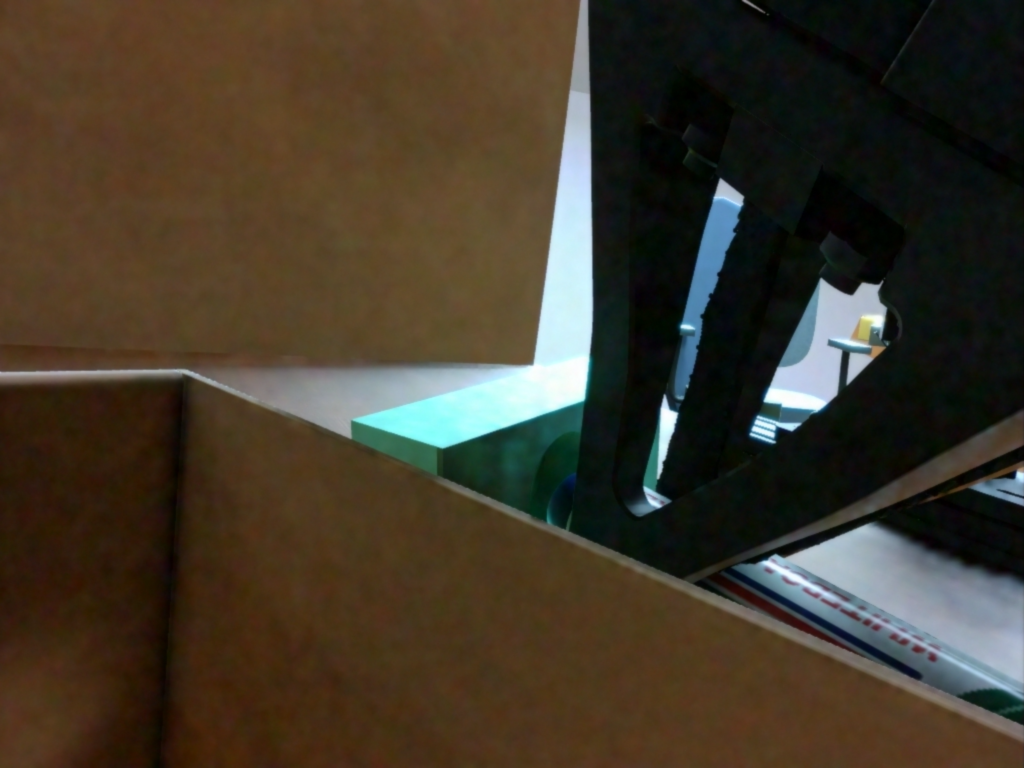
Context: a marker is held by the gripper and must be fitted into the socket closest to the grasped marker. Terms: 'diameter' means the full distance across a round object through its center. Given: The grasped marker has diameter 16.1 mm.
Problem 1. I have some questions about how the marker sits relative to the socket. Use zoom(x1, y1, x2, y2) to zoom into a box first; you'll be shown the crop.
zoom(520, 340, 940, 760)
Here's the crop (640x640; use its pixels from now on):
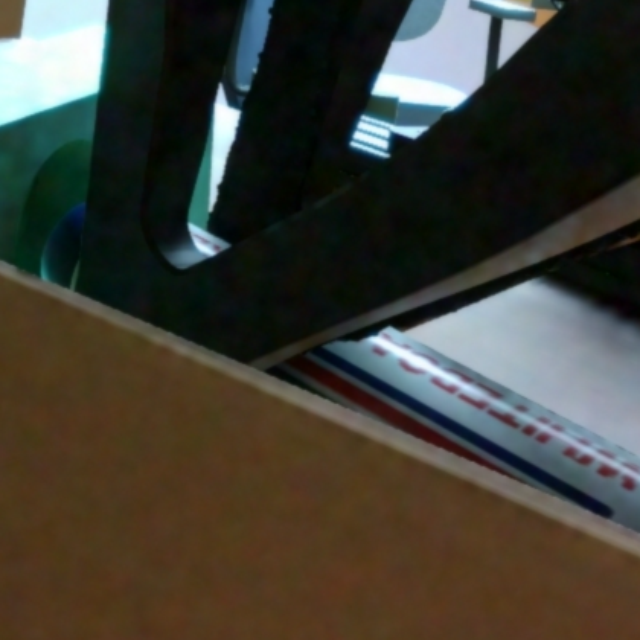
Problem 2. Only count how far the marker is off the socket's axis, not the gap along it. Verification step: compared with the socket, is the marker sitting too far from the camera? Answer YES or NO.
YES
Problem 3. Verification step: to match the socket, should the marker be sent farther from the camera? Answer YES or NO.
NO
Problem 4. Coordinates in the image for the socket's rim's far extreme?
(111, 236)
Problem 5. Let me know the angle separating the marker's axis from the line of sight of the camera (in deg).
49
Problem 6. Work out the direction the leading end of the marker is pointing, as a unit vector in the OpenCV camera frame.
[-0.60, -0.27, 0.75]
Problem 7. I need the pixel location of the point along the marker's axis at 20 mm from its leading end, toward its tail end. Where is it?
(208, 324)
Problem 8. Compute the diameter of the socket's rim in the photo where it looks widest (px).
170
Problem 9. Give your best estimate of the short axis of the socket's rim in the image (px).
94
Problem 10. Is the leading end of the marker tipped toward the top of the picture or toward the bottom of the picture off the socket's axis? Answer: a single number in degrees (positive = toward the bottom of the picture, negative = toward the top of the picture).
-9
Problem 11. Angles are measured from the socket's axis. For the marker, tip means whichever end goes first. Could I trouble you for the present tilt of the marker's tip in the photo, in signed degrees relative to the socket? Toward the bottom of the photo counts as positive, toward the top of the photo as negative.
-9°
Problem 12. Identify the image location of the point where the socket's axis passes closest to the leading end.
(79, 225)
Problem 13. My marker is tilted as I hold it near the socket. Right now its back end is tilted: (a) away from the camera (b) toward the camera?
b
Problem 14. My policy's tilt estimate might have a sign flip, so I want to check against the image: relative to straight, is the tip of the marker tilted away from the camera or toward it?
The tip is tilted away from the camera.
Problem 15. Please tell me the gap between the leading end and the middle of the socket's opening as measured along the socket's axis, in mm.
1.5
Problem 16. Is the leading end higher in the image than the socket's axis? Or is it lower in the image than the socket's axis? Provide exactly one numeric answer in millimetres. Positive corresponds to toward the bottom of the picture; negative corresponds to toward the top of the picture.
2.4
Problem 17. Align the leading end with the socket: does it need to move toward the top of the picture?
Yes
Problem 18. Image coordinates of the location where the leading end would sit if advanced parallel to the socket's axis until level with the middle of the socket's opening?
(66, 243)
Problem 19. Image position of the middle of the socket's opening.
(68, 222)
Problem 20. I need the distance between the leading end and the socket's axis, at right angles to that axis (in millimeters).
2.5
